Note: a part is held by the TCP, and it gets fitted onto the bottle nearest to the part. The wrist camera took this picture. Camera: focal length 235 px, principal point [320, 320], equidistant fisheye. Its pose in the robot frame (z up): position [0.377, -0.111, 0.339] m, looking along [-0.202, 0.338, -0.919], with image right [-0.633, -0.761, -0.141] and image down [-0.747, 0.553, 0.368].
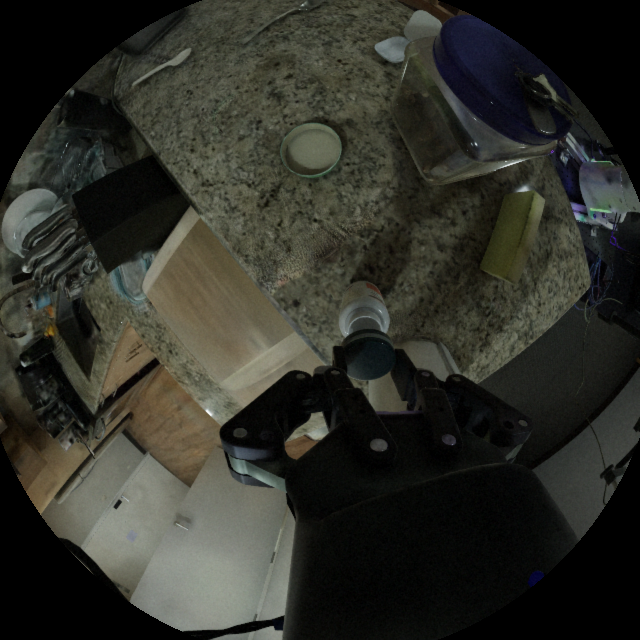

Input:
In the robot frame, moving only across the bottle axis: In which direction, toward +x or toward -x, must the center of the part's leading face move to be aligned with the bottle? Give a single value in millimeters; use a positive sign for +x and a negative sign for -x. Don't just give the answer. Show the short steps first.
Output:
Move to the right ≈ -0.1 mm, along [-0.51, -0.86, 0.00]
Move further from the camera ≈ 3.2 mm, along [-0.86, 0.51, 0.00]
x: -0.1 × -0.51 + 3.2 × -0.86 = -2.7 mm
Final answer: -2.7
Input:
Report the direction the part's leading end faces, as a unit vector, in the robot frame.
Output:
[0.21, -0.10, -0.97]
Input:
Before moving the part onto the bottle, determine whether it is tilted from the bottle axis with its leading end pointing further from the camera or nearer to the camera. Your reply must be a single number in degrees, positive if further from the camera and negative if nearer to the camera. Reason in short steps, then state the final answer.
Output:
If it were straight, the part would be seen about 29° from end-on
It's seen about 43° from end-on
Its rear end leans 43 - 29 = 14° further from the camera, so its leading end points nearer to the camera
Final answer: -14
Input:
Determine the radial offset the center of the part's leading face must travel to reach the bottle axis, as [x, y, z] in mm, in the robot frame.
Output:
[-2.7, 1.8, 0.0]
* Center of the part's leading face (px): [366, 350]
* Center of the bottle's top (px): [365, 332]
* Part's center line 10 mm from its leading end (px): [367, 359]
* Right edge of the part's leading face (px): [393, 347]
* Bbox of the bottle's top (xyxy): [347, 315, 382, 348]
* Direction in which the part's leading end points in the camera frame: [0.08, -0.57, 0.82]
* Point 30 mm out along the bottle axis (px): [366, 348]
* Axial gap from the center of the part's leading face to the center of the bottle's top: 38.1 mm
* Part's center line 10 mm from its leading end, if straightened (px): [367, 357]
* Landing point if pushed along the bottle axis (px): [365, 329]
